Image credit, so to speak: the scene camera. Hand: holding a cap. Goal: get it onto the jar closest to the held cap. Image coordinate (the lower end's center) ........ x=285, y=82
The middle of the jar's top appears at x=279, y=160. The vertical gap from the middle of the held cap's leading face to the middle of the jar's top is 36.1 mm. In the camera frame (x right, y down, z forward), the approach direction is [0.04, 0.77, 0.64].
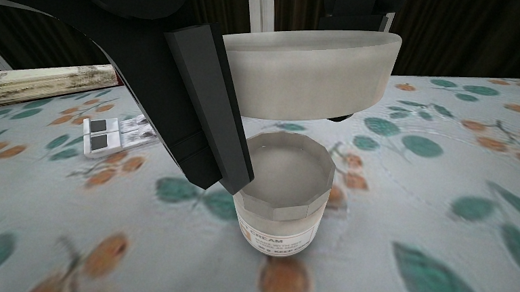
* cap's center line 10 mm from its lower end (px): x=286, y=47
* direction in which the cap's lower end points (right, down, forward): [0.03, 0.81, 0.58]
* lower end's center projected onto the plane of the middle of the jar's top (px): x=281, y=161
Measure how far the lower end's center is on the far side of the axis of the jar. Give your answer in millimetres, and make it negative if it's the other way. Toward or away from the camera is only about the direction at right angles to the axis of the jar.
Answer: -0.4
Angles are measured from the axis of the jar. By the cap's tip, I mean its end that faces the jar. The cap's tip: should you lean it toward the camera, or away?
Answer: away
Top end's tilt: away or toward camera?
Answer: away
